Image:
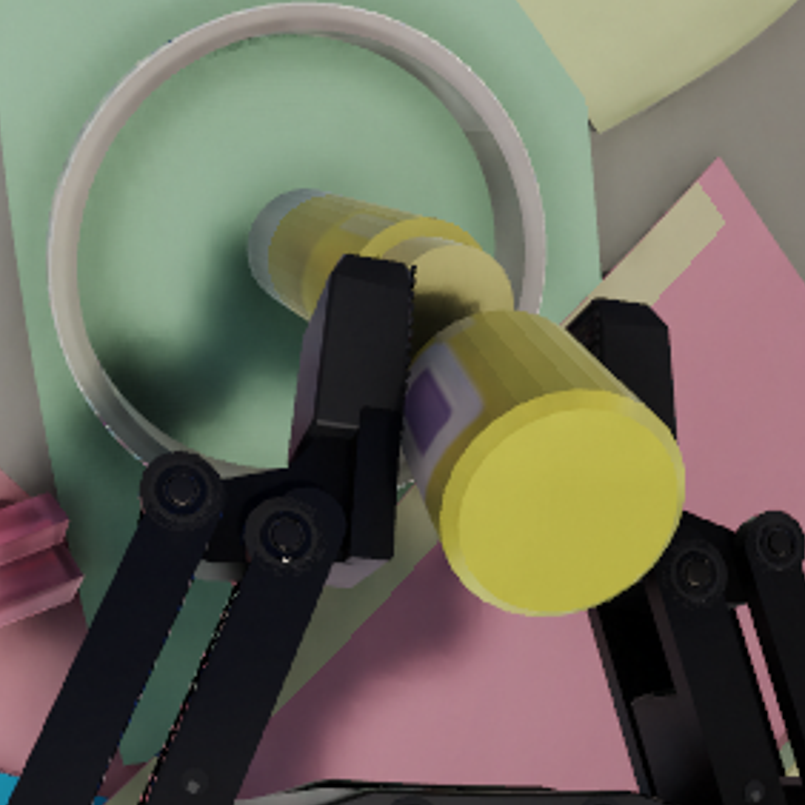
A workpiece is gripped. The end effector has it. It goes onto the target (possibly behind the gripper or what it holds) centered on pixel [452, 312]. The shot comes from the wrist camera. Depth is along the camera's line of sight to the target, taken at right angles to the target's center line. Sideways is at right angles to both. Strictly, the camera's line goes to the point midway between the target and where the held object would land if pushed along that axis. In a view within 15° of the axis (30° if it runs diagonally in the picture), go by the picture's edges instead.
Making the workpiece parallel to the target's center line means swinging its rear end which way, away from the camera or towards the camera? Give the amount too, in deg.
7.5° away
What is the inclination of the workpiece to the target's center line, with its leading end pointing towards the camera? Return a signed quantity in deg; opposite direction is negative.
-7.5
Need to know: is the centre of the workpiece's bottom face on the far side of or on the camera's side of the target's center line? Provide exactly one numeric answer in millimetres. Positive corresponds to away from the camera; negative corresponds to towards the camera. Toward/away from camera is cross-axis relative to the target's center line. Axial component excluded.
-1
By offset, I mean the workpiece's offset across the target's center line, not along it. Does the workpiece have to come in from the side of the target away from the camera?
No
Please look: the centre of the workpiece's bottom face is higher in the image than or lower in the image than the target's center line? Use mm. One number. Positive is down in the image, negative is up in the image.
7
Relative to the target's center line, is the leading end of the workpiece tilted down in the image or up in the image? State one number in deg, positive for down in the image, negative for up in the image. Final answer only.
-10.5
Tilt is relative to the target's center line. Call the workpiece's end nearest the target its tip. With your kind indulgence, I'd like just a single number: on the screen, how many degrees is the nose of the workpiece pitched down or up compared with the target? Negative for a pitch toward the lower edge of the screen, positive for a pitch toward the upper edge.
+10.5°
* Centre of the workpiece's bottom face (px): (497, 408)
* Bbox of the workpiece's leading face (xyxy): [395, 310, 595, 501]
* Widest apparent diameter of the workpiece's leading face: 208 px
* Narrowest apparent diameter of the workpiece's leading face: 184 px
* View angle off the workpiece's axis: 25.8°
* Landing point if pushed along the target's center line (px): (415, 361)
